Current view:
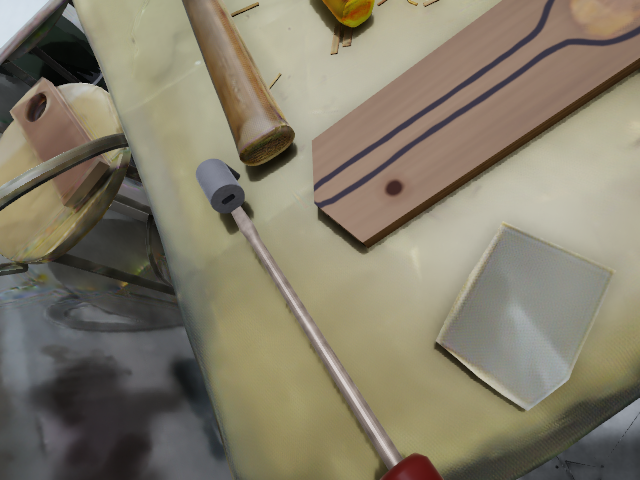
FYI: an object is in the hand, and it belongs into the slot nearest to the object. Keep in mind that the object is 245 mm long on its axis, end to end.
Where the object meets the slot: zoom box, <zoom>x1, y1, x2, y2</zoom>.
<zoom>190, 180, 290, 280</zoom>
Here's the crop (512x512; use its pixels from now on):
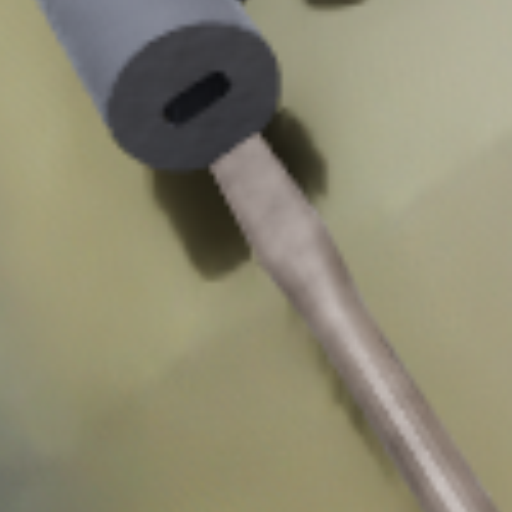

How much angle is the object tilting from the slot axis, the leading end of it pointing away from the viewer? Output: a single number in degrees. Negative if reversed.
1

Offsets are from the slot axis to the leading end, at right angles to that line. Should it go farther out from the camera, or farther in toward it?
Farther in toward the camera, 2.0 mm.

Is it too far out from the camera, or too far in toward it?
Too far out from the camera, 2.0 mm.

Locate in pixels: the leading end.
(235, 153)

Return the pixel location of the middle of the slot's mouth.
(196, 98)

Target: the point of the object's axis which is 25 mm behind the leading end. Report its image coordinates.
(318, 284)

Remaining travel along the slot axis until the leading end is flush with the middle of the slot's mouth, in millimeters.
9.4 mm

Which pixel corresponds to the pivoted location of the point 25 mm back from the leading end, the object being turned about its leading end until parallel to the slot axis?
(319, 286)

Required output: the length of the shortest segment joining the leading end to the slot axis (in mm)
2.1
